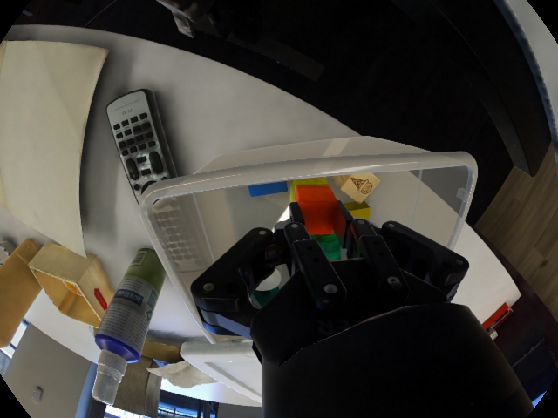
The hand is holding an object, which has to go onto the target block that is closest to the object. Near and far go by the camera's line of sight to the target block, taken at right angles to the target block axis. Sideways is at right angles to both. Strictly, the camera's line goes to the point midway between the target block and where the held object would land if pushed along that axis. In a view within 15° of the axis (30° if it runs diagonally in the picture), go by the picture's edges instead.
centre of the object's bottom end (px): [311, 200]
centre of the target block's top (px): [311, 200]
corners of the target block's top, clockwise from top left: [294, 185], [330, 184], [326, 214], [293, 215]
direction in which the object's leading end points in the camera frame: [-0.06, -0.52, 0.85]
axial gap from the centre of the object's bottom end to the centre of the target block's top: 4.2 mm
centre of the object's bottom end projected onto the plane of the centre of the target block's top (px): [310, 198]
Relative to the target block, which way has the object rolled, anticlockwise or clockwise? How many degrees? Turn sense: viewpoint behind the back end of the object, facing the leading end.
clockwise, 2.1°
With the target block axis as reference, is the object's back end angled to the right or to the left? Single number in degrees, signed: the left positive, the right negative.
1.2
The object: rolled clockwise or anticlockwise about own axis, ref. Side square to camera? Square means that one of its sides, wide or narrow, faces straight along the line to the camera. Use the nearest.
clockwise
